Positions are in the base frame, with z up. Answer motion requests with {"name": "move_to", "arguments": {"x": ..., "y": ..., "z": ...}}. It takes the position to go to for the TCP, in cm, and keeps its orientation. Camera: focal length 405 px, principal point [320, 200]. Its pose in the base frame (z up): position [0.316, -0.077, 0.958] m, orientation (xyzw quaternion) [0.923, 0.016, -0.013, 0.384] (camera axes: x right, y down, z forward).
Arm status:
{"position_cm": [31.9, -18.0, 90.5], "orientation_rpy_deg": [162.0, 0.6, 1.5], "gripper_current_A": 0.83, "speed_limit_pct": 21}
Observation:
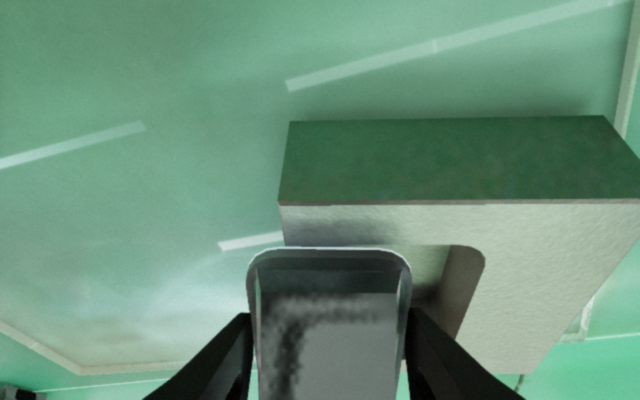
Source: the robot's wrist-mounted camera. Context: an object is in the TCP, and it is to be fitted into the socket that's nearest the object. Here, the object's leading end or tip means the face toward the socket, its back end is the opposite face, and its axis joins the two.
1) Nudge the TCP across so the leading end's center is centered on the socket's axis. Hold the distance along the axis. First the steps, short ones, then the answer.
Now at [31.9, -18.0, 90.5]
Move by [2.2, -0.2, 0.0]
x: 31.9 + 2.2 = 34.1
y: -18.0 - 0.2 = -18.2
z: 90.5 + 0.0 = 90.5
=> {"name": "move_to", "arguments": {"x": 34.1, "y": -18.2, "z": 90.5}}
